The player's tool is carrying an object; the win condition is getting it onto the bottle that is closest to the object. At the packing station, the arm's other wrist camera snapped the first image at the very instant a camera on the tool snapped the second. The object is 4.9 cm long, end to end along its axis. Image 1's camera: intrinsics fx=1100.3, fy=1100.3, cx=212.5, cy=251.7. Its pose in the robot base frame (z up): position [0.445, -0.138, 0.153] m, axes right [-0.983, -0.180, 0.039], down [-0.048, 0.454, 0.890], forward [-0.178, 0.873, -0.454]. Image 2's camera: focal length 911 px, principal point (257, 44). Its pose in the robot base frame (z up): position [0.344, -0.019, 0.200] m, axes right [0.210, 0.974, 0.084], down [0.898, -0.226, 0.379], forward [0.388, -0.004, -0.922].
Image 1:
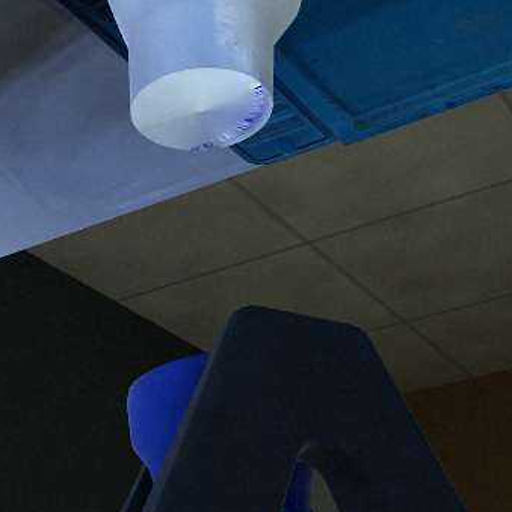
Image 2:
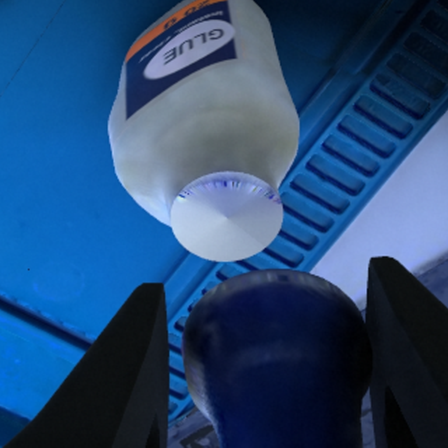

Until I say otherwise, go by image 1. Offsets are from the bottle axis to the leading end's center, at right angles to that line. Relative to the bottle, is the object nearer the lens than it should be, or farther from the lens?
Farther
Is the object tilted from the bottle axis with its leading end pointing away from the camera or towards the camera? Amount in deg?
towards, 1 degree
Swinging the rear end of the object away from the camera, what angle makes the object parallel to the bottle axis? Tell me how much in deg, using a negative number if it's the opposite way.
-1
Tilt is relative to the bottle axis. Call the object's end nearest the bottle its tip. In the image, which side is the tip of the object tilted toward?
Left
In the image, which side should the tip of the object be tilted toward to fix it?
Right
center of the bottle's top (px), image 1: (200, 111)
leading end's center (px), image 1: (226, 385)
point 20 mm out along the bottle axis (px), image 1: (206, 261)
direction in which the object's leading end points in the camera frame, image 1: [-0.09, -0.90, 0.44]
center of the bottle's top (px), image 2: (226, 218)
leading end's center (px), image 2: (273, 339)
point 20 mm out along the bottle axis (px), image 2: (234, 299)
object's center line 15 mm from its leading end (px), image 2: (287, 427)
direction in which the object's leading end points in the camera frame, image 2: [-0.08, -0.33, 0.94]
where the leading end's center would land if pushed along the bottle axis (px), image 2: (252, 198)
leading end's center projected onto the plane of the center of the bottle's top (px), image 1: (214, 135)
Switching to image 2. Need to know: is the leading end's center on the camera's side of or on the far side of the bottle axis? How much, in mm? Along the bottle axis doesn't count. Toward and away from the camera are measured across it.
camera's side, 3.1 mm
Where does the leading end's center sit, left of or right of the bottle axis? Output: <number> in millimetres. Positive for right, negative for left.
4.5
